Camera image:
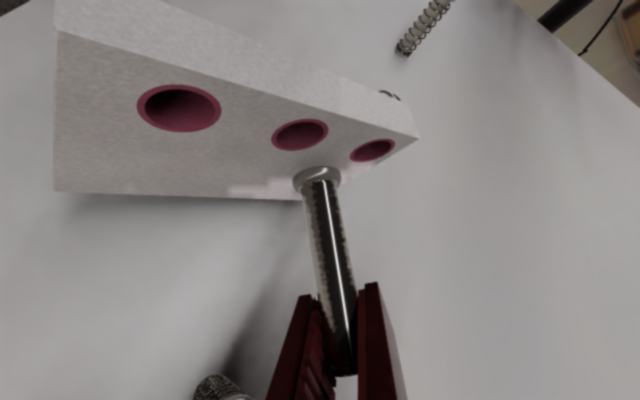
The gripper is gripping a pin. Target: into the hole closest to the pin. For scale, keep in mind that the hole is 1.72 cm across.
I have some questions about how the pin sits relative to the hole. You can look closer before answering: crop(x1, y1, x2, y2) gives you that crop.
crop(180, 70, 480, 370)
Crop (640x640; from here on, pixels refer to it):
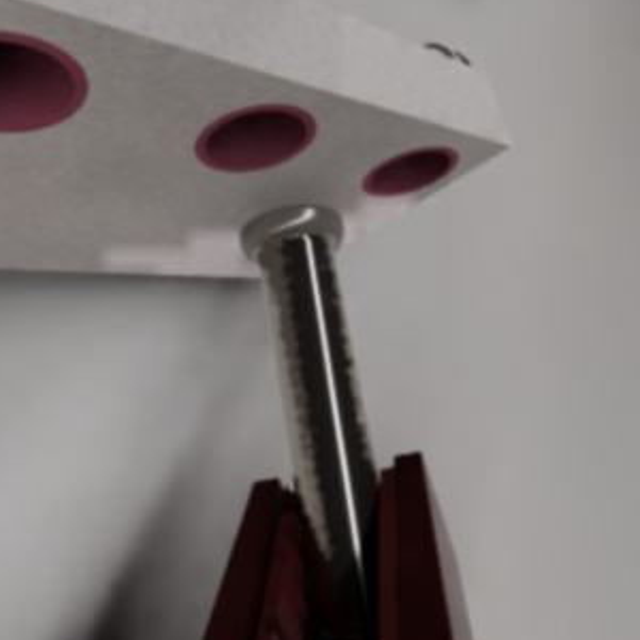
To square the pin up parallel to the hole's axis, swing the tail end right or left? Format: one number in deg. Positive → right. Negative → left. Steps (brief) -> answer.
Leading end at (290, 225)
50 mm back along its center line: (351, 563)
If it were straight, that would be at (371, 558)
The difference has a component of 20.9 px left
At about 7.38 px/mm, that's 20.9 / 7.38 = 2.8 mm
Its tail end leans asin(2.8 / 50) = 3° that way, so its leading end points right
Final answer: 3
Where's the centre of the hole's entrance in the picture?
(256, 140)
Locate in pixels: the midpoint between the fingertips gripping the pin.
(356, 527)
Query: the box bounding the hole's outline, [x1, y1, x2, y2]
[205, 110, 306, 167]
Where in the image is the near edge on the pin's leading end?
(285, 204)
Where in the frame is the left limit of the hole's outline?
(206, 152)
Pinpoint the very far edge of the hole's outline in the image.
(262, 164)
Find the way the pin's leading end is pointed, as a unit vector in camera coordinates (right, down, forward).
[-0.17, -0.94, 0.31]
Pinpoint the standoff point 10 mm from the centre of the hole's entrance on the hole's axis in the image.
(269, 194)
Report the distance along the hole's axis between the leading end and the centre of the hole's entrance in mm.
16.2 mm
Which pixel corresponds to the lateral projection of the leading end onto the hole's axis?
(277, 229)
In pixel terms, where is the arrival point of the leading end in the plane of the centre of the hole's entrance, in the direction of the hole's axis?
(268, 137)
